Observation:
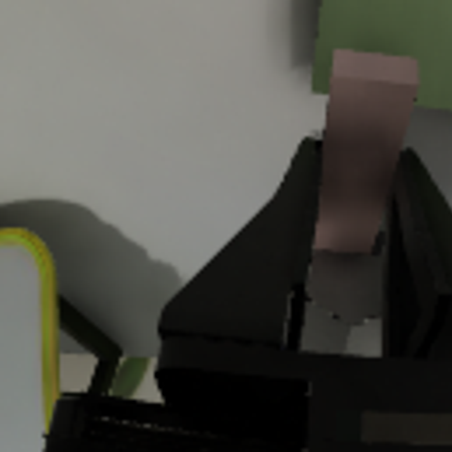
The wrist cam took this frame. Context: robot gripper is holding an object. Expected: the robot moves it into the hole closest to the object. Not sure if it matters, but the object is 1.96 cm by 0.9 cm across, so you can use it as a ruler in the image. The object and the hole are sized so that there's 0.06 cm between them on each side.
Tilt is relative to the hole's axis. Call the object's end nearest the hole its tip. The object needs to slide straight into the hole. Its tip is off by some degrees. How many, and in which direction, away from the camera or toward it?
4 degrees, away from the camera.

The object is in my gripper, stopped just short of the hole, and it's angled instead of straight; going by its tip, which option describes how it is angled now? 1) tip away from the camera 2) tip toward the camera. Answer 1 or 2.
1

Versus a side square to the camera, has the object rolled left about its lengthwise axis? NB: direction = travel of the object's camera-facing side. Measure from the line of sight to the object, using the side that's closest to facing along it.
No

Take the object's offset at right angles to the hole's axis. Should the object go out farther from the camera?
Yes

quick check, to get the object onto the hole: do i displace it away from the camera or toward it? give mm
away from the camera, 2 mm

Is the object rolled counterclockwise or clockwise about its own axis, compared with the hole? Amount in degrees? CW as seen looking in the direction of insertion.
1° counterclockwise

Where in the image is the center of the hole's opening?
x=356, y=241

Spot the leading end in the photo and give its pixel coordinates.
x=340, y=239

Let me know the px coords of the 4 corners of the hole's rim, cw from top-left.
x=325, y=224, x=387, y=231, x=387, y=257, x=322, y=250

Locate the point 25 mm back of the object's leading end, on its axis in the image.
x=350, y=195

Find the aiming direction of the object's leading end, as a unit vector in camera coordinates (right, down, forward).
[-0.11, 0.64, 0.76]

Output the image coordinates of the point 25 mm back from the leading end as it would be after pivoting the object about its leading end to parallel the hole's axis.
x=350, y=190

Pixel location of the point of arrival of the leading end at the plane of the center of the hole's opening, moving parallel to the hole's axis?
x=340, y=243
